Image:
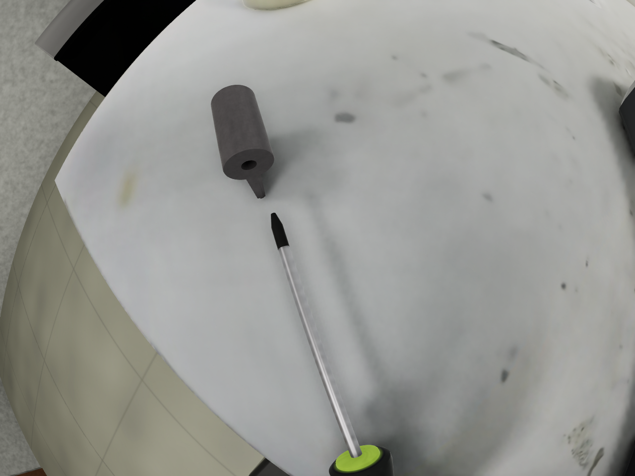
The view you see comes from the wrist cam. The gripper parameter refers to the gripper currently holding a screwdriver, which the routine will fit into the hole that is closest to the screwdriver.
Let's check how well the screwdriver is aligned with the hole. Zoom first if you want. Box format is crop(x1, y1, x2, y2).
crop(180, 140, 340, 300)
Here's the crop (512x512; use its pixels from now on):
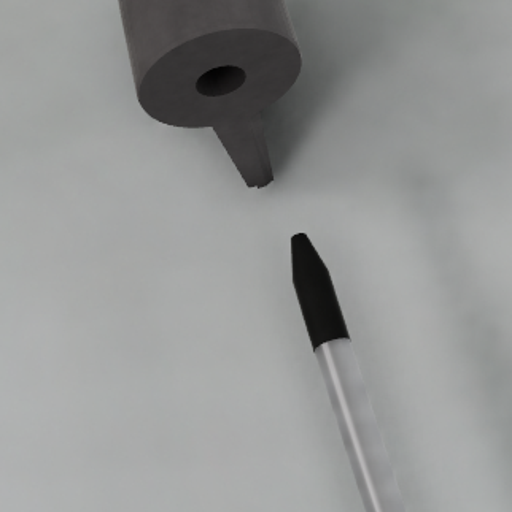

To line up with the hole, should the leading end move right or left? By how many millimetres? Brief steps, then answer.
Leading end at (297, 233), hole at (220, 81)
Gap along the axis ≈ 21.4 mm
Pushed straight in, it lands at (255, 91)
Its miss has a component of 30.9 px right
Scale that way ≈ 7.75 px/mm
Offset = 30.9 / 7.75 = 4.0 mm
=> Left, 4.0 mm

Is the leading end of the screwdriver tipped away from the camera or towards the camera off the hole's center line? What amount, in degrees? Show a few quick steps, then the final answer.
If it were straight, the screwdriver would be seen about 67° from end-on
It's seen about 66° from end-on
Its rear end leans 67 - 66 = 1° towards the camera, so its leading end points away from the camera
=> Away, 1°

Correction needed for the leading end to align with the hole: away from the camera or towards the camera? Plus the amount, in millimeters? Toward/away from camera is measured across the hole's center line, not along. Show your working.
Leading end at (297, 233), hole at (220, 81)
Gap along the axis ≈ 21.4 mm
Pushed straight in, it lands at (255, 91)
Its miss has a component of 19.0 px away from the camera
Scale that way ≈ 4.16 px/mm
Offset = 19.0 / 4.16 = 4.6 mm
=> Towards, 4.6 mm

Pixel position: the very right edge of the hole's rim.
(246, 74)

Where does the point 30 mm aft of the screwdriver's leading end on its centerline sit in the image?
(371, 467)

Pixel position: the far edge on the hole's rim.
(224, 94)

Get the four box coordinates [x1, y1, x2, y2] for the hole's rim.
[195, 65, 246, 96]

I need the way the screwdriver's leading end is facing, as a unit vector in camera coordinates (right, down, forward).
[-0.32, -0.90, 0.28]

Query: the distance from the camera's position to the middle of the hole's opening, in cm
11.8 cm

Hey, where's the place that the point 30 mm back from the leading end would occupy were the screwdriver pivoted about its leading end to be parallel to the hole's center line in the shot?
(371, 468)

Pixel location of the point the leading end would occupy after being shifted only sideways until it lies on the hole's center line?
(261, 228)
